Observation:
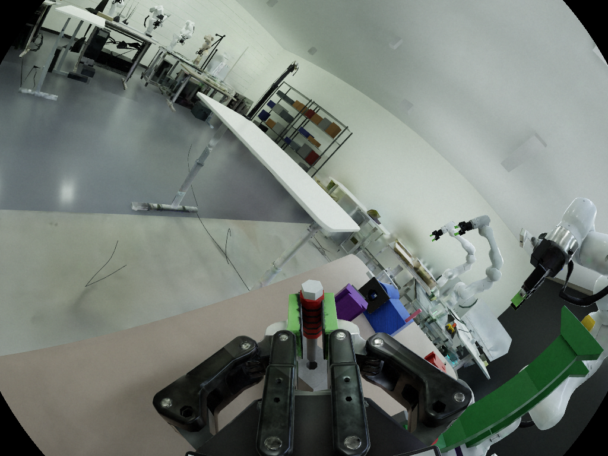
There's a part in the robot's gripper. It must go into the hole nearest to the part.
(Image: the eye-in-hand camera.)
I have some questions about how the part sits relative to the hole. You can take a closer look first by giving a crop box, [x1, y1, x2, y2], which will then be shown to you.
[280, 300, 380, 400]
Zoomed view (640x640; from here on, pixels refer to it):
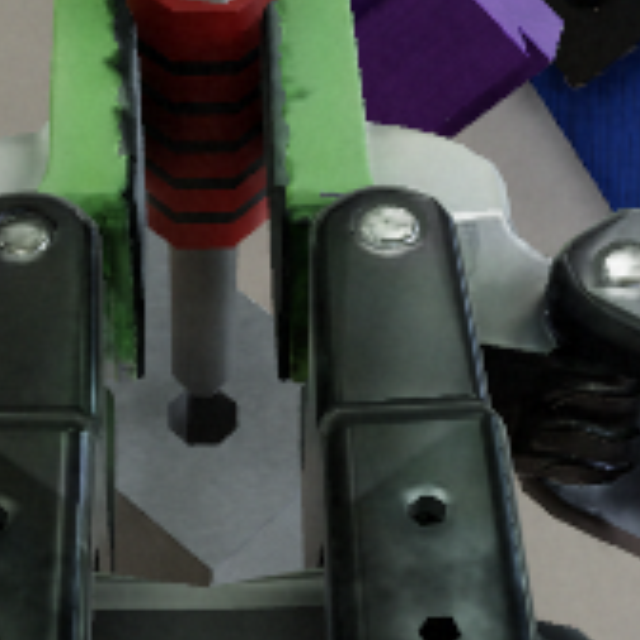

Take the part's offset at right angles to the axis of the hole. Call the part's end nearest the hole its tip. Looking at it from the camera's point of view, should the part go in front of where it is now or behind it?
front

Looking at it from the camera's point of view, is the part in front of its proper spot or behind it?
behind

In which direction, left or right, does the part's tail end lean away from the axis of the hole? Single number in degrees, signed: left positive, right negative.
1

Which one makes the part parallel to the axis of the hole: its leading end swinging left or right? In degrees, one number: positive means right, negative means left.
-1

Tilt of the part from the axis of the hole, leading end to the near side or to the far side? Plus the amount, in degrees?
2 degrees to the near side

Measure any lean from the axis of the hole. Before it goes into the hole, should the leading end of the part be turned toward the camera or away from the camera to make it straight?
away
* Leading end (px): (202, 383)
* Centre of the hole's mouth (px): (203, 416)
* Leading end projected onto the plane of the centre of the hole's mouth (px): (201, 401)
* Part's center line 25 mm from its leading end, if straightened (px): (207, 285)
